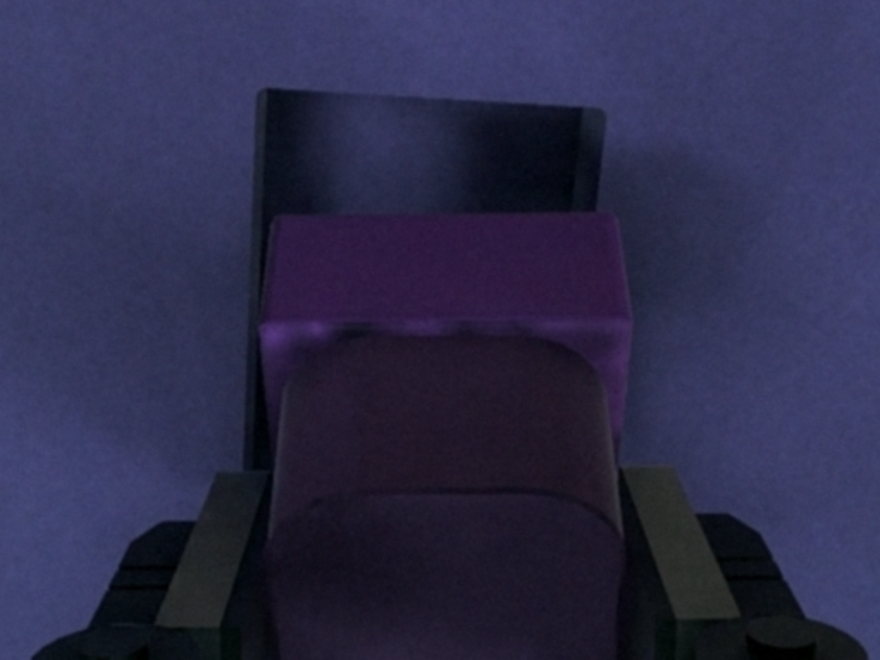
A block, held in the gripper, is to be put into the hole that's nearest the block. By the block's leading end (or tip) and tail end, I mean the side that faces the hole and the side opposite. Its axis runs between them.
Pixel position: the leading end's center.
(444,444)
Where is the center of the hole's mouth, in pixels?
(410,389)
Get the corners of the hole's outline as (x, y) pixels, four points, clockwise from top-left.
(256,85), (607,109), (543,652), (234,639)
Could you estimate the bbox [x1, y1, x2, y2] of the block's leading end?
[271, 208, 618, 631]
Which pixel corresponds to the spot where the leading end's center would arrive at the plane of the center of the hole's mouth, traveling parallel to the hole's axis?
(441,390)
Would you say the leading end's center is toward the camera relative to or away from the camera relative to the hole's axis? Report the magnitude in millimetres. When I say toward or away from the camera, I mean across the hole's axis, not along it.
away, 0.3 mm
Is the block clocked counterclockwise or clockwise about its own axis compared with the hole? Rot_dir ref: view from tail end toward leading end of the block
counterclockwise
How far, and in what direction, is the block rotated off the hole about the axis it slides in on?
4.8 degrees counterclockwise
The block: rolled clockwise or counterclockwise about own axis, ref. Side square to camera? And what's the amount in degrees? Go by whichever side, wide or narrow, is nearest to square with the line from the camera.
clockwise, 0.4 degrees
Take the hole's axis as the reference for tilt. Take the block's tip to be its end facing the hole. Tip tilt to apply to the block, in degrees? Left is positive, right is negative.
+2.1°
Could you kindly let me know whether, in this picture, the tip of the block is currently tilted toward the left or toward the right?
The tip is tilted toward the right.
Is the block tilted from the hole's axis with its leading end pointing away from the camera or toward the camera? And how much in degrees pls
toward, 18.0 degrees
